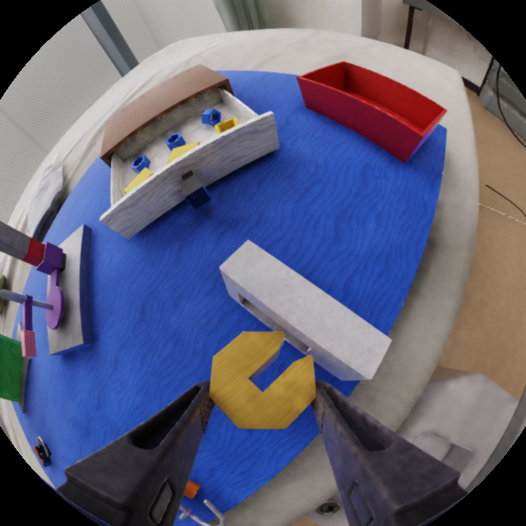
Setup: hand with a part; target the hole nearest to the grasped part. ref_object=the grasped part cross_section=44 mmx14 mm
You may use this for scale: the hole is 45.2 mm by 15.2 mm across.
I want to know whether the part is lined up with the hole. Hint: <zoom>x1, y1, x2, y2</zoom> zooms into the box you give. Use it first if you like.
<zoom>120, 220, 380, 480</zoom>
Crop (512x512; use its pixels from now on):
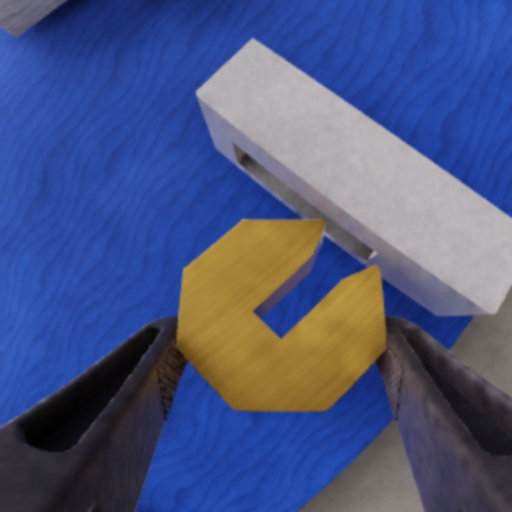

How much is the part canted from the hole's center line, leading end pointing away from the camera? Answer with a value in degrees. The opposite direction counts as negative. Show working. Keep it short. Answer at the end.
If it were straight, the part would be seen about 79° from end-on
It's seen about 72° from end-on
Its back end leans 79 - 72 = 7° closer to the camera, so its leading end points farther from the camera
=> +7

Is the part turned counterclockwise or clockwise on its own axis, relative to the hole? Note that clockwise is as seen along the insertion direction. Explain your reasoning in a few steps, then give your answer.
Across its leading end, its midline runs from [314, 225] to [380, 280]
Matched to the hole, that would run from [315, 223] to [378, 281]
So it's rolled about 8° counterclockwise
=> counterclockwise

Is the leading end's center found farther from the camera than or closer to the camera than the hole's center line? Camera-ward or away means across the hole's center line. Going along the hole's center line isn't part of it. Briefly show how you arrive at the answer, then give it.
Leading end at [346, 253], hole at [300, 204]
Gap along the axis ≈ 3.3 mm
Pushed straight in, it lands at [355, 242]
Its miss has a component of 3.4 px closer to the camera
Scale that way ≈ 0.9 px/mm
Offset = 3.4 / 0.9 = 3.8 mm
=> closer

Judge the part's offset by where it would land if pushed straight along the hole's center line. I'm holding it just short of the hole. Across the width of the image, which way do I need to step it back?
To the left.

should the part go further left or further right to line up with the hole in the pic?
further left

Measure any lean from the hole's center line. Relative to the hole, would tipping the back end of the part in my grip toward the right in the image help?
Yes

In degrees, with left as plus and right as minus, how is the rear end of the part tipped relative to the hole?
+6°
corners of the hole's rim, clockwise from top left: [231, 141], [377, 253], [365, 261], [237, 162]
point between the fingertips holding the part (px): [281, 341]
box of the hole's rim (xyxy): [231, 141, 377, 261]
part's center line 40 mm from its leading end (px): [223, 368]
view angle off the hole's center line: 77°
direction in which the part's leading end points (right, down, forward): [0.71, -0.54, 0.46]
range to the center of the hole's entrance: 10.9 cm
